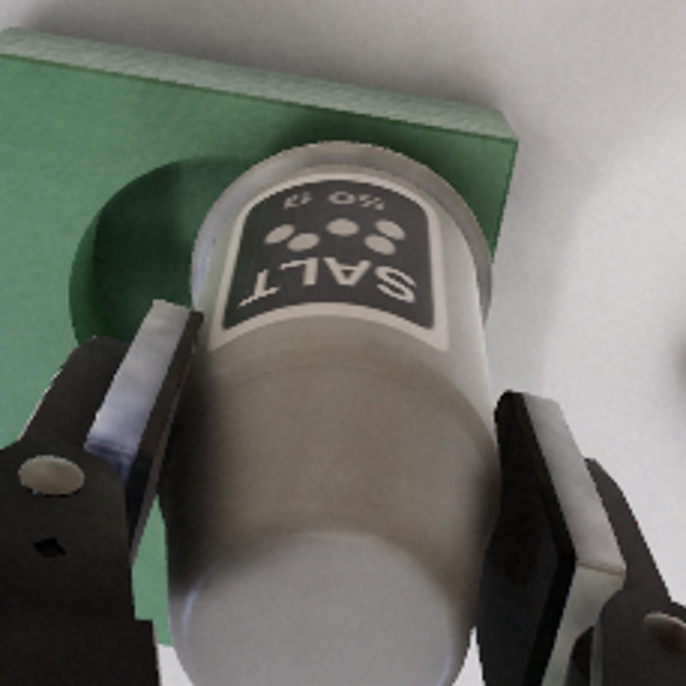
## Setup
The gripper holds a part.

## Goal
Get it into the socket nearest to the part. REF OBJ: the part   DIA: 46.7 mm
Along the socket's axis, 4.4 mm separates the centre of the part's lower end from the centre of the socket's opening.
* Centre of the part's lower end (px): (341, 277)
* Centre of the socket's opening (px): (221, 303)
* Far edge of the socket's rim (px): (203, 440)
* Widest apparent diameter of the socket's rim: 307 px
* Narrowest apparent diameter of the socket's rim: 283 px
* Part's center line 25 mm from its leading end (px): (335, 365)
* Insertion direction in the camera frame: [0.01, -0.21, 0.98]
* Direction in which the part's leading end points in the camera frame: [0.04, -0.30, 0.95]
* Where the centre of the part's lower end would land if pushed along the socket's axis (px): (341, 266)
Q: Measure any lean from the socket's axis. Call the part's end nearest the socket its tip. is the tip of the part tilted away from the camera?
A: no
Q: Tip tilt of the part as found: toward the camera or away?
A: As found, the tip is tilted 6° toward the camera.
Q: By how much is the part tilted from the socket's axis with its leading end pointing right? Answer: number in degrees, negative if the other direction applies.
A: 1
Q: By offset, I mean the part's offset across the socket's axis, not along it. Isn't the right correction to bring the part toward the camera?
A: No
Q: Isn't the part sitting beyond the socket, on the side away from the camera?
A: No
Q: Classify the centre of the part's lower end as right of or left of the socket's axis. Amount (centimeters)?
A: 1.83 cm right
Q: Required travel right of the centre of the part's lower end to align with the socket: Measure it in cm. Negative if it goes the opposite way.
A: -1.83
